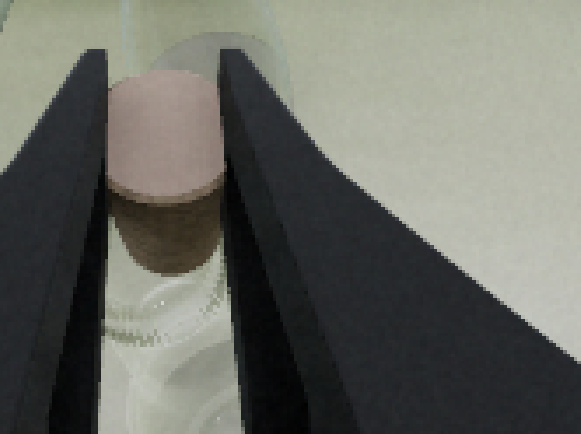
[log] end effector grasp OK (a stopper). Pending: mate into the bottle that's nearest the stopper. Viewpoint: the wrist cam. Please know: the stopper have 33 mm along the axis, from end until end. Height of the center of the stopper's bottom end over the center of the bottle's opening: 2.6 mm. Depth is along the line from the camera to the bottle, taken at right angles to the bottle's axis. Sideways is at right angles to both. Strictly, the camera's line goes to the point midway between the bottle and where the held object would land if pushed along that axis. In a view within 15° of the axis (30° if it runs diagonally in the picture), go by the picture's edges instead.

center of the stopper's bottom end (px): (171, 233)
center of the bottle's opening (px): (134, 244)
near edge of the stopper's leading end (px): (193, 273)
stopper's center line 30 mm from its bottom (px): (165, 142)
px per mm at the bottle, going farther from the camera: 4.9
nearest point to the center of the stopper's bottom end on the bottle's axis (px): (130, 238)
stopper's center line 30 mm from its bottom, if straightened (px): (131, 147)
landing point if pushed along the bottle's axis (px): (174, 239)
